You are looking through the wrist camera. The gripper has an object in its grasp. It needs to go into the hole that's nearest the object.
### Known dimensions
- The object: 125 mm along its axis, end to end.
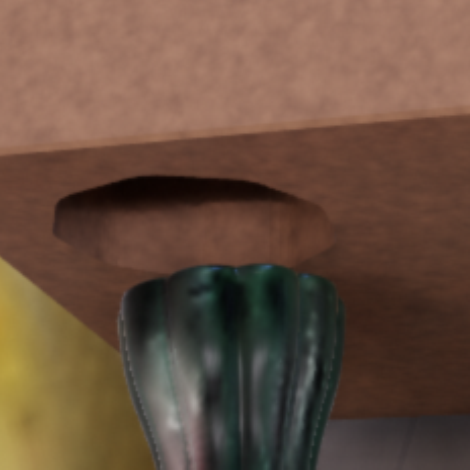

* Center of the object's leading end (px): [233, 292]
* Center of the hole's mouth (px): [193, 229]
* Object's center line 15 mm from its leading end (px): [229, 440]
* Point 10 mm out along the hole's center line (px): [188, 325]
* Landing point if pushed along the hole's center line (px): [235, 239]
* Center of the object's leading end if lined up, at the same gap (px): [190, 283]

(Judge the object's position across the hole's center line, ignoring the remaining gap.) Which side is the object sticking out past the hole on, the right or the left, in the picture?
right

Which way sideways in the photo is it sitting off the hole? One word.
right

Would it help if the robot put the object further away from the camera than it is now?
No

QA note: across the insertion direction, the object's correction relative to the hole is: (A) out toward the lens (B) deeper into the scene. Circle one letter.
A
